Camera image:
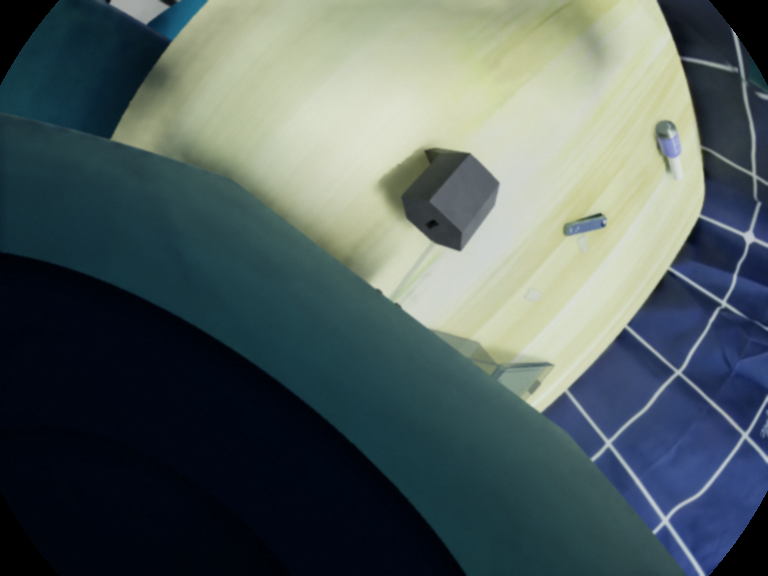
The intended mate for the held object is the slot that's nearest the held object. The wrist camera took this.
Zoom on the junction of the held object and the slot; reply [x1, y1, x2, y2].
[370, 200, 490, 320]
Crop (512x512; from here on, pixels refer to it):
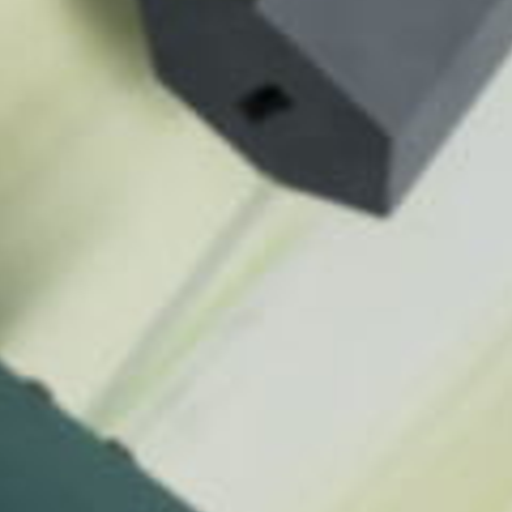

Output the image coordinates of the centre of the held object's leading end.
(268, 185)

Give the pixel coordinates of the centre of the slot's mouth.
(262, 104)

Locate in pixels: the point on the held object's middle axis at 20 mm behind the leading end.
(171, 312)

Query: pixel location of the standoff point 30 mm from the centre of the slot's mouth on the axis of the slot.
(116, 283)

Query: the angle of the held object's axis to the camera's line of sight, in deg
78

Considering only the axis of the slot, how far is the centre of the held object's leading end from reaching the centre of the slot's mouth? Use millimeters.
8.1 mm

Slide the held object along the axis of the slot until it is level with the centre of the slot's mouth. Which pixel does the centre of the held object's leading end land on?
(305, 138)

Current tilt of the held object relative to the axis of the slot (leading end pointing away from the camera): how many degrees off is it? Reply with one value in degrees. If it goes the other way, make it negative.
-8

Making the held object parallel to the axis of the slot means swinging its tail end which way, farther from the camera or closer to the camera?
Closer

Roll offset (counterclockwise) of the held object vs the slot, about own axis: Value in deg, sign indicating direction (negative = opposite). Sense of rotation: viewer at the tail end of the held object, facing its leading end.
+11

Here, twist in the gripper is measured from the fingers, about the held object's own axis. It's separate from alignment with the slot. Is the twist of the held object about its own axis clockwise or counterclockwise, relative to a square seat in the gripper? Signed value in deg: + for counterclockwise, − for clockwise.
+9

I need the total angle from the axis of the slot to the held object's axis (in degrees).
8
